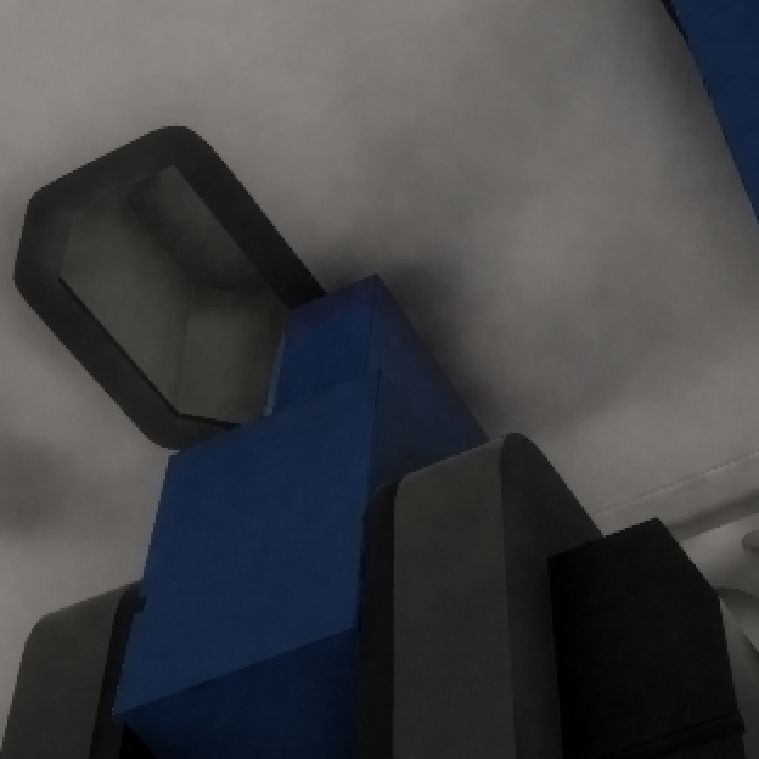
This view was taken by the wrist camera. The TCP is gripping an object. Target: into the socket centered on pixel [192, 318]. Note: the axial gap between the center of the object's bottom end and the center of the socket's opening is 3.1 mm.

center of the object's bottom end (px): (395, 419)
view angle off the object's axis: 40°
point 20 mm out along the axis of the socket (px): (159, 605)
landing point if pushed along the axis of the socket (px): (395, 379)

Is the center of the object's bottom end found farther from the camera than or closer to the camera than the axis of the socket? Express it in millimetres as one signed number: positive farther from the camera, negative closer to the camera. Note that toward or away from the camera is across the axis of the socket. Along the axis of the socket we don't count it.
3.7

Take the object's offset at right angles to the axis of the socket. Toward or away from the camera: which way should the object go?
Toward the camera

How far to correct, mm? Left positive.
11.3 mm

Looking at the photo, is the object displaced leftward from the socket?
No

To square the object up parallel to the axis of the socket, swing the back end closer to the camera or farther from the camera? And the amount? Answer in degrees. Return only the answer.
farther, 4°
